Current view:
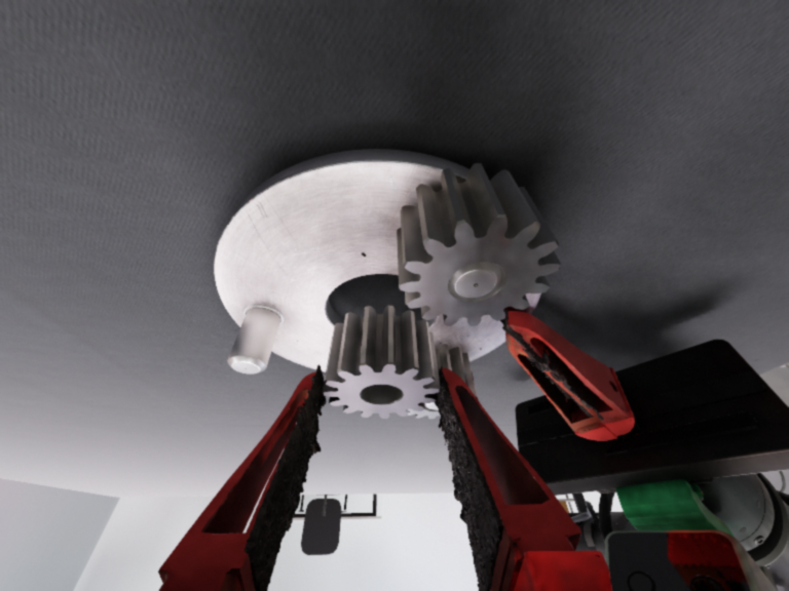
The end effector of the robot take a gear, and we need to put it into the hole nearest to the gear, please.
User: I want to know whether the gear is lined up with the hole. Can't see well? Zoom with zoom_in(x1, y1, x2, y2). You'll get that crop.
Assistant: zoom_in(250, 240, 450, 440)
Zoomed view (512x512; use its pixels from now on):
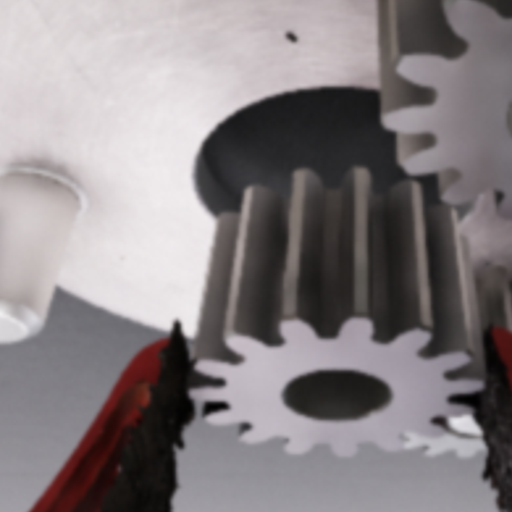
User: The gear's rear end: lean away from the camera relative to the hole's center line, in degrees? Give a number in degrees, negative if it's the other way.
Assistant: -4.8
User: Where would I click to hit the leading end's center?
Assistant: [340, 252]
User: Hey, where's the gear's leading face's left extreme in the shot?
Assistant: [211, 250]
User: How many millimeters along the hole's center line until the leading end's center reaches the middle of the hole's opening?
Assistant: 13 mm
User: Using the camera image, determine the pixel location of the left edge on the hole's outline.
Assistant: [195, 188]
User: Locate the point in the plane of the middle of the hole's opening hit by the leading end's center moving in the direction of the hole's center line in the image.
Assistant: [341, 190]
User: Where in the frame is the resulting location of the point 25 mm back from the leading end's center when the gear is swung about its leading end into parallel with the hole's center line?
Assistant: [338, 401]
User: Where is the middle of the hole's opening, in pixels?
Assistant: [340, 189]
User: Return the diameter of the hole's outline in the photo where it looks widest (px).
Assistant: 286 px
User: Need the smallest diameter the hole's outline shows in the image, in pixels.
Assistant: 174 px
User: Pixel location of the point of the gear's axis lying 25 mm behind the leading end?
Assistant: [337, 394]
